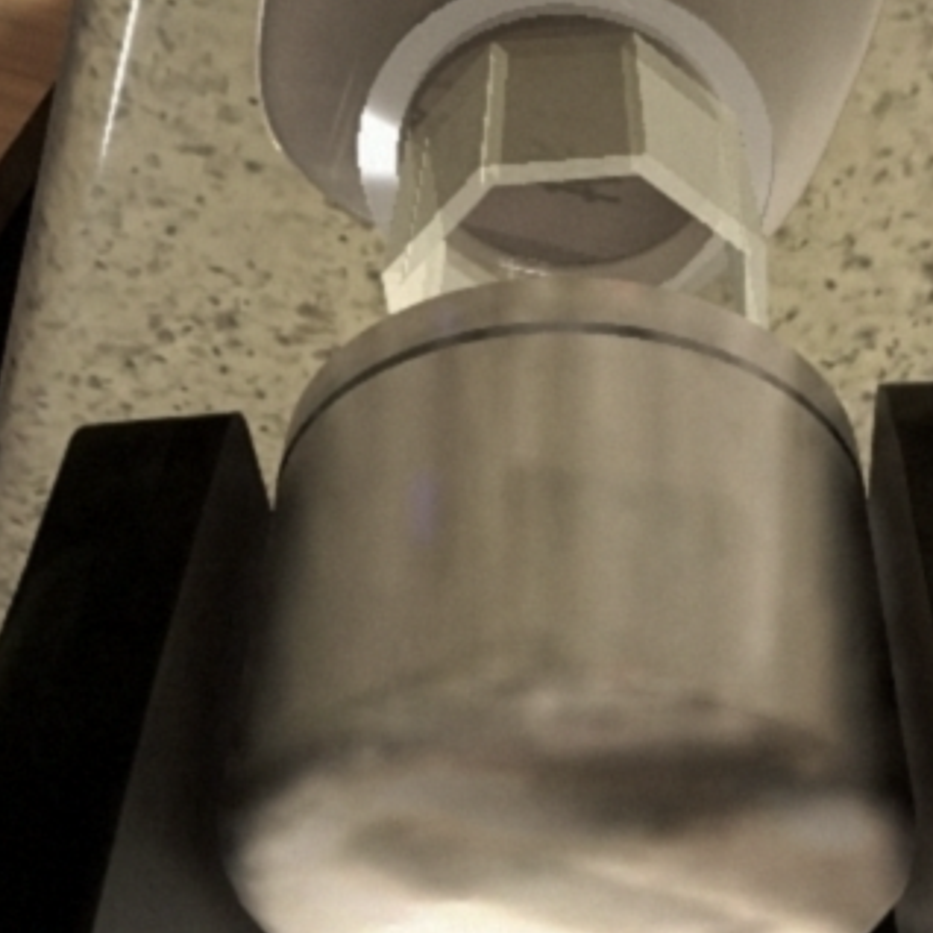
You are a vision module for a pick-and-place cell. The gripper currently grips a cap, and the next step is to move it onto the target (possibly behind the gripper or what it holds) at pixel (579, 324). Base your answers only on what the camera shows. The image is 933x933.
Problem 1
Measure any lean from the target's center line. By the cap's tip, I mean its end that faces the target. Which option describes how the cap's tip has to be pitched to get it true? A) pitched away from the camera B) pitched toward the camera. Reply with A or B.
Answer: A

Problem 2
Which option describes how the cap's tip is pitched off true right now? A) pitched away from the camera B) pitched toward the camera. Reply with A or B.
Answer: B

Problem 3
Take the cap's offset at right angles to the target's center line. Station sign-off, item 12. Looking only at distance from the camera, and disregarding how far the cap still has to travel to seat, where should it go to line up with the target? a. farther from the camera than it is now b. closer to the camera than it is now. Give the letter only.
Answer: a

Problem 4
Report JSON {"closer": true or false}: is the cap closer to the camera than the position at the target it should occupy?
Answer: {"closer": true}
